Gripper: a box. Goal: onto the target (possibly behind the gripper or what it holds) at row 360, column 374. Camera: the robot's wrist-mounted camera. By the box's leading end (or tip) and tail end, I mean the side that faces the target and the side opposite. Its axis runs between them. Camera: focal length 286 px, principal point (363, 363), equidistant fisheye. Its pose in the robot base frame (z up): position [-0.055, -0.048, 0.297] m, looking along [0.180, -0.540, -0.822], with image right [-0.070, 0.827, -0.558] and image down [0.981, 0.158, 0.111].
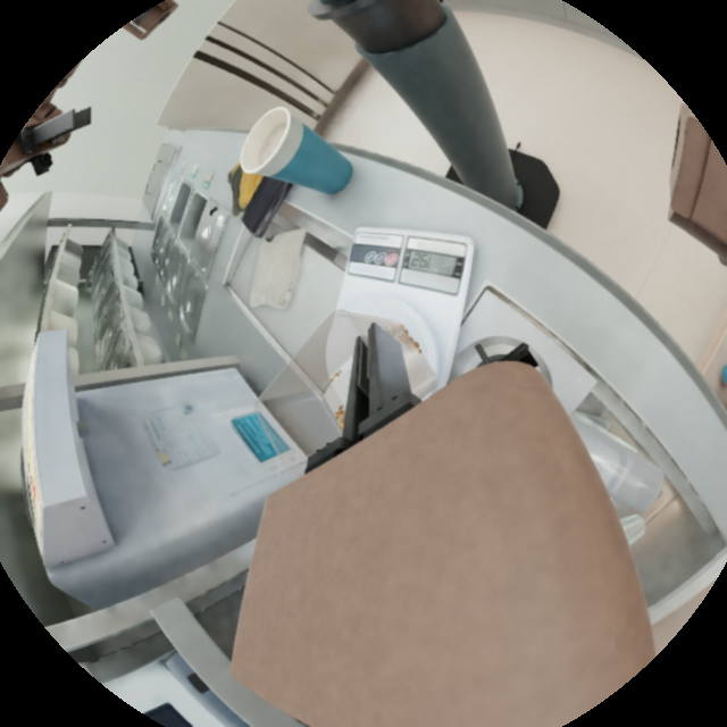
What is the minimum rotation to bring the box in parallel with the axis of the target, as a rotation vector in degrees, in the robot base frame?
[1, -1, 0]
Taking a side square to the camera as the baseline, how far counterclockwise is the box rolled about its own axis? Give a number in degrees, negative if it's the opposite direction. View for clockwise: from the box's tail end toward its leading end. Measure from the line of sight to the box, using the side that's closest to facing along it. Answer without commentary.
15
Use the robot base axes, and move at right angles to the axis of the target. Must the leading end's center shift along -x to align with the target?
yes
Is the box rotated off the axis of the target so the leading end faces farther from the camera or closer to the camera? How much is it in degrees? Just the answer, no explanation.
0 degrees
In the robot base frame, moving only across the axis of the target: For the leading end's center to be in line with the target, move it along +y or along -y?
-y
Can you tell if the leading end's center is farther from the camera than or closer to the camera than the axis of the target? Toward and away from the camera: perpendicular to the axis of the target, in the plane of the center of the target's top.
closer
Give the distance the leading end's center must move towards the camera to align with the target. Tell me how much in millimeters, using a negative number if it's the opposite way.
-10.7
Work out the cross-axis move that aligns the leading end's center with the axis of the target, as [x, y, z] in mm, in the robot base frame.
[-19.9, -19.9, 0.0]
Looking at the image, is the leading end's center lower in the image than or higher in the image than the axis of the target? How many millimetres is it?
lower, 26.0 mm
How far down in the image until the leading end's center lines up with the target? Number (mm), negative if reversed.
-26.0
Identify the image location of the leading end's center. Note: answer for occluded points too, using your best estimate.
(370, 387)
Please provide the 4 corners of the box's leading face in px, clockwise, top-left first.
(315, 391), (397, 315), (444, 381), (347, 445)
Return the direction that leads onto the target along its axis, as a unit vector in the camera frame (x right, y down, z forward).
[0.56, -0.11, 0.82]
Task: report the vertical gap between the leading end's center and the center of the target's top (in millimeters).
36.0 mm
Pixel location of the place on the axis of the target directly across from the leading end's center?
(354, 363)
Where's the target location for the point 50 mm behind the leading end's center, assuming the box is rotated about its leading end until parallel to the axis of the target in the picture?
(337, 398)
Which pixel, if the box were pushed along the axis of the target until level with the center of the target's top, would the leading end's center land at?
(388, 381)
